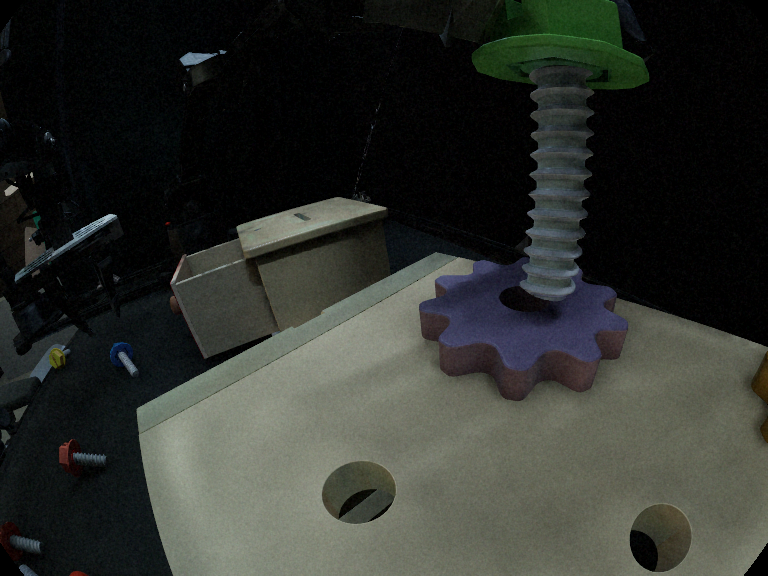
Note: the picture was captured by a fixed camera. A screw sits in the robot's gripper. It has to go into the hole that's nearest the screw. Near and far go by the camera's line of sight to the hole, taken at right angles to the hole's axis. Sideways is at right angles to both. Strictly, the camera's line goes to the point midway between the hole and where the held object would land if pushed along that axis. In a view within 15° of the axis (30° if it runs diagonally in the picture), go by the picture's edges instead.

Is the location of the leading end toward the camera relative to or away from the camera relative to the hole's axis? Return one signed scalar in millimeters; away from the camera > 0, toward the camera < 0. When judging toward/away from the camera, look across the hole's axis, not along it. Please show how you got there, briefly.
Leading end at x=542, y=292, hole at x=525, y=297
Gap along the axis ≈ 5.7 mm
Pushed straight in, it lands at x=540, y=314
Its miss has a component of 15.2 px toward the camera
Scale that way ≈ 2.1 px/mm
Offset = 15.2 / 2.1 = 7.2 mm
Answer: -7.2

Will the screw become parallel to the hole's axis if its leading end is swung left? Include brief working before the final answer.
Leading end at x=542, y=292
50 mm back along its center line: x=556, y=55
If it were straight, that would be at x=536, y=51
The difference has a component of 20.0 px right
At about 5.11 px/mm, that's 20.0 / 5.11 = 3.9 mm
Its top leans asin(3.9 / 50) = 4° that way, so its leading end points left
Answer: No

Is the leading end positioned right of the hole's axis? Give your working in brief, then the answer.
Leading end at x=542, y=292, hole at x=525, y=297
Gap along the axis ≈ 5.7 mm
Pushed straight in, it lands at x=540, y=314
Its miss has a component of 16.7 px right
Scale that way ≈ 4.01 px/mm
Offset = 16.7 / 4.01 = 4.2 mm
Answer: Yes

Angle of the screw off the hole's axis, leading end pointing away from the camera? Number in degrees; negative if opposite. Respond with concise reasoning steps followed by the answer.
If it were straight, the screw would be seen about 62° from end-on
It's seen about 65° from end-on
Its top leans 65 - 62 = 3° away from the camera, so its leading end points toward the camera
Answer: -3

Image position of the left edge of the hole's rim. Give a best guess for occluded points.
x=499, y=295

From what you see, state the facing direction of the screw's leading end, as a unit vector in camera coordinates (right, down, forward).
[0.05, 0.90, 0.44]

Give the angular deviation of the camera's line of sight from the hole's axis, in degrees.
61
